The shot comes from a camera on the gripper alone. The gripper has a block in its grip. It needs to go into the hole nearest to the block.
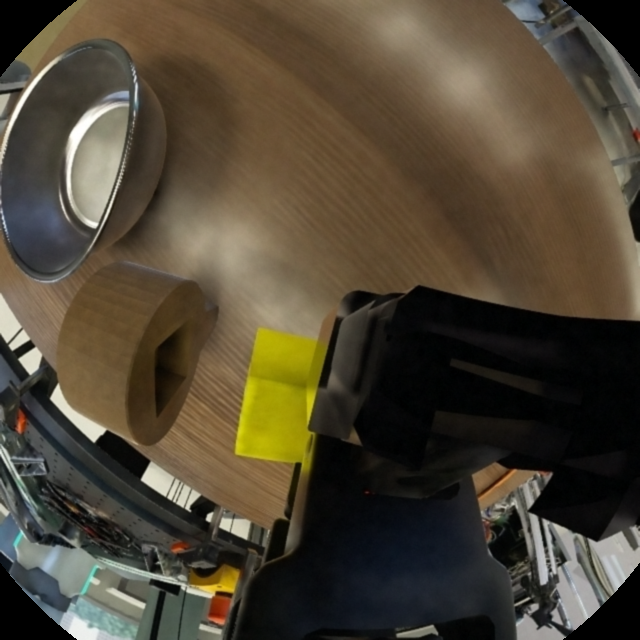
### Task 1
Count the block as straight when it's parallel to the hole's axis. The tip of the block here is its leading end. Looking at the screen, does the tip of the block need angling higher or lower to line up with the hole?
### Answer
Higher
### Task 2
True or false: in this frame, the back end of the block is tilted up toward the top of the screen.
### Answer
True
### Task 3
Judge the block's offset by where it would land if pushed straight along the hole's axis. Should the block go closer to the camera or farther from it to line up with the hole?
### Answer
Farther
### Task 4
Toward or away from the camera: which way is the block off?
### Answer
Toward the camera
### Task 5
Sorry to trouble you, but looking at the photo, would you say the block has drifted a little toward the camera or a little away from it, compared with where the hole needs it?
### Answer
toward
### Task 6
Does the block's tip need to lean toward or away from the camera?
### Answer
It needs to lean away from the camera.
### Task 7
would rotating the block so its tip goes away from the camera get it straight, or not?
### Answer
yes
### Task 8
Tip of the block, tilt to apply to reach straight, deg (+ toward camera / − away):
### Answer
-5°
